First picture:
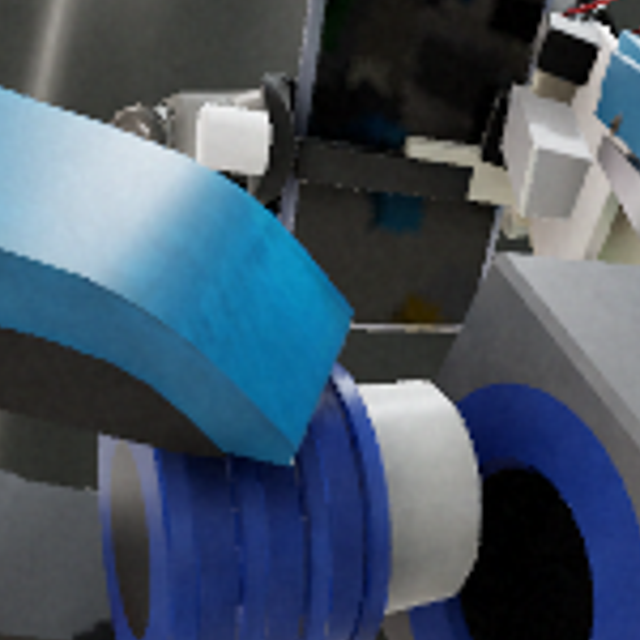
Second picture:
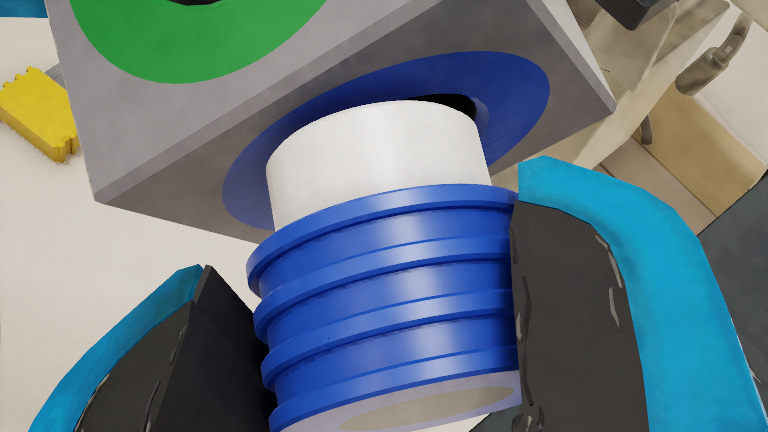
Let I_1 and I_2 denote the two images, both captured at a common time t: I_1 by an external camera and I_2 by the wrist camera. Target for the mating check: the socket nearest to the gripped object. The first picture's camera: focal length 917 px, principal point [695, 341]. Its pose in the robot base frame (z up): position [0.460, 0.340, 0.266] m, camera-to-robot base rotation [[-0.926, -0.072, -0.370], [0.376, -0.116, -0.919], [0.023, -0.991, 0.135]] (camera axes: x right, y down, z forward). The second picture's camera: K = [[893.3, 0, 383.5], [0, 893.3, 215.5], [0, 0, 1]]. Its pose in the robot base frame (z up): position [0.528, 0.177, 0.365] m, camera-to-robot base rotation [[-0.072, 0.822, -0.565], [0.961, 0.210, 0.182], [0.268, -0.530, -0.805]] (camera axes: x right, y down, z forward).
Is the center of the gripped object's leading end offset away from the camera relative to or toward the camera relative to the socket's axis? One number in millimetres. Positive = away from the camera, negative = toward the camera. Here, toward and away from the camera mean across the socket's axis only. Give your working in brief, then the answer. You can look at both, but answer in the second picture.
The second picture: leading end at [371, 151], socket at [388, 153]
The first picture: leading end at [432, 488], socket at [509, 582]
Let g be the gap along the axis, d the offset away from the second picture's camera, and s the offset to the right in the second picture
s ≈ -2.5 mm
In the second picture it looks -1.3 mm out along the axis: 0.92 g + 0.39 d = -1.3
In the first picture it looks -15.9 mm across the axis (down is positive): 0.97 d - 0.24 s = -15.9
Solving: g = 5.8 mm, d = -17.0 mm
Final answer: -17.0

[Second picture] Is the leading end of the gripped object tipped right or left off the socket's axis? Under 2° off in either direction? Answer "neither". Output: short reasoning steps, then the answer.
Leading end at [371, 151]
30 mm back along its center line: [412, 345]
If it were straight, that would be at [442, 337]
The difference has a component of 30.1 px left
At about 7.24 px/mm, that's 30.1 / 7.24 = 4.2 mm
Its back end leans asin(4.2 / 30) = 8° that way, so its leading end points right
Final answer: right
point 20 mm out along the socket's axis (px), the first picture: [384, 611]
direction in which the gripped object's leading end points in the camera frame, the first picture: [0.75, -0.05, 0.66]
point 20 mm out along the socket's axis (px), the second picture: [430, 259]
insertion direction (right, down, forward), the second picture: [-0.33, -0.88, 0.34]
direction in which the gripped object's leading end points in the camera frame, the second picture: [-0.20, -0.92, 0.35]
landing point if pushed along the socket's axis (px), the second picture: [358, 117]
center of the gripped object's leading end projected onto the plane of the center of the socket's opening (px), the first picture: [466, 483]
